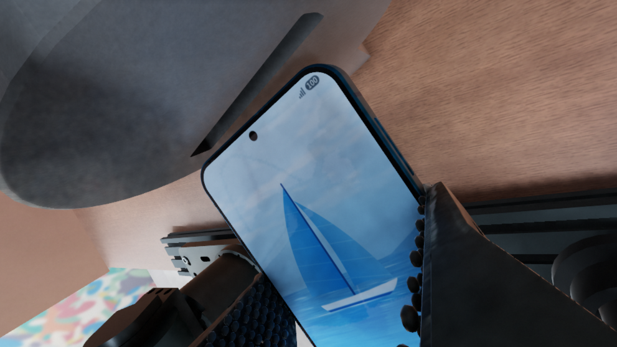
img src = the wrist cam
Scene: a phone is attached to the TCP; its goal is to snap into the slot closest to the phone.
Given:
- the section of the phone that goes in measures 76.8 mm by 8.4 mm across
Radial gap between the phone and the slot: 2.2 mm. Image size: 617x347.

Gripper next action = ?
Turn the phone 8° counterclockwise, as seen from its rear end. Shift the phone 1.6 mm right. Then slide it straight in.
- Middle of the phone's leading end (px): (252, 118)
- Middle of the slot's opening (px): (244, 100)
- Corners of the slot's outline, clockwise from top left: (304, 11), (326, 13), (211, 149), (189, 157)
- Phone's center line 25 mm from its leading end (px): (289, 175)
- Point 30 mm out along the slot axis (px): (290, 166)
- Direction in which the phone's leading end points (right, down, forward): [-0.56, -0.83, -0.03]
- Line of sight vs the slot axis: 72°
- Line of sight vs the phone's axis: 76°
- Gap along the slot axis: 7.5 mm
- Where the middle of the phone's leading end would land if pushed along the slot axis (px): (240, 101)
